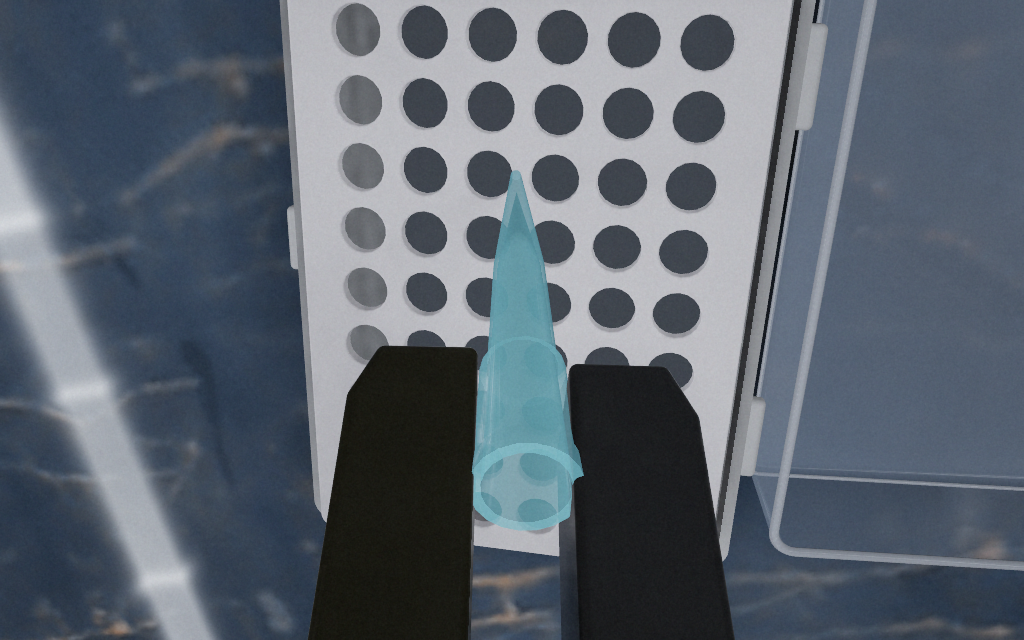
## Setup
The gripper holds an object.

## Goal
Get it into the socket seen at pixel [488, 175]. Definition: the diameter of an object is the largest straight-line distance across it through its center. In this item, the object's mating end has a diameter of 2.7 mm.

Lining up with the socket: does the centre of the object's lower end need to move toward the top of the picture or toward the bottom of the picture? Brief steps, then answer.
Leading end at (515, 175), socket at (488, 175)
Gap along the axis ≈ 2.8 mm
Pushed straight in, it lands at (518, 171)
Its miss has a component of 4.6 px toward the top of the picture
Scale that way ≈ 6.31 px/mm
Offset = 4.6 / 6.31 = 0.7 mm
=> down
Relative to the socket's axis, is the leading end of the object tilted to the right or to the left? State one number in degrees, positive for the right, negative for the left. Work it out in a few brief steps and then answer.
Leading end at (515, 175)
50 mm back along its center line: (522, 352)
If it were straight, that would be at (434, 270)
The difference has a component of 83.7 px to the right
At about 10.02 px/mm, that's 83.7 / 10.02 = 8.4 mm
Its back end leans asin(8.4 / 50) = 10° that way, so its leading end points to the left
=> -10
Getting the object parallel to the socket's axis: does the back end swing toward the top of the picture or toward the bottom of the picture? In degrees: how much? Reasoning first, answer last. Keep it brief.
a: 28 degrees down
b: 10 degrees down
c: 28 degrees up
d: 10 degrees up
Leading end at (515, 175)
50 mm back along its center line: (522, 352)
If it were straight, that would be at (434, 270)
The difference has a component of 83.1 px toward the bottom of the picture
At about 9.56 px/mm, that's 83.1 / 9.56 = 8.7 mm
Its back end leans asin(8.7 / 50) = 10° that way, so its leading end points toward the top of the picture
=> d
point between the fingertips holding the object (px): (522, 385)
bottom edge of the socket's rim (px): (488, 199)
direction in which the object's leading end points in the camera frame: [-0.01, -0.51, 0.86]
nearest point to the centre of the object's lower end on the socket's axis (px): (484, 178)
